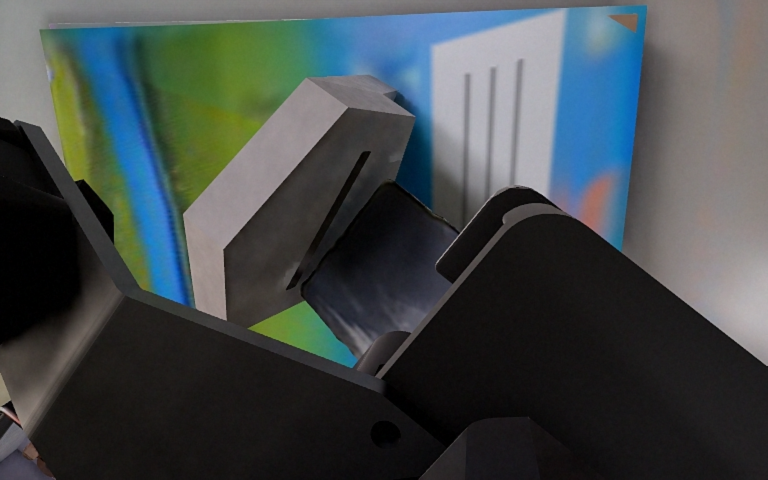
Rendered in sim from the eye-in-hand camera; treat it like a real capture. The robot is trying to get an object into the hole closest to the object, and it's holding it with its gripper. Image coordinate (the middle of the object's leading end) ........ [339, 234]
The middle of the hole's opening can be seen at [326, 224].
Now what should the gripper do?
Tilt the object's rear end 3° up in the image and 3° towards the camera, pivoting on its leading end. Turn it 9° counterclockwise, as seen from its rear end. Move the object 4.1 mm towards the camera. Then slide it straight in.
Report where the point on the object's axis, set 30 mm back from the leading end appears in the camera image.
[405, 294]
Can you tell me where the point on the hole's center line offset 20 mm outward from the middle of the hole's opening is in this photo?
[371, 260]
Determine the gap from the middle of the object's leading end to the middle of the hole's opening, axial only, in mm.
4.4 mm
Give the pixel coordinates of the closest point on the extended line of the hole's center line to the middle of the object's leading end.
[336, 232]
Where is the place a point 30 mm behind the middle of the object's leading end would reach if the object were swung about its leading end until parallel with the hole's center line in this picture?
[408, 290]
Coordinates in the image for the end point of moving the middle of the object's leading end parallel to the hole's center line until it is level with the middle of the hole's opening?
[329, 227]
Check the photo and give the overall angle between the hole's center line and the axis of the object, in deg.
4°
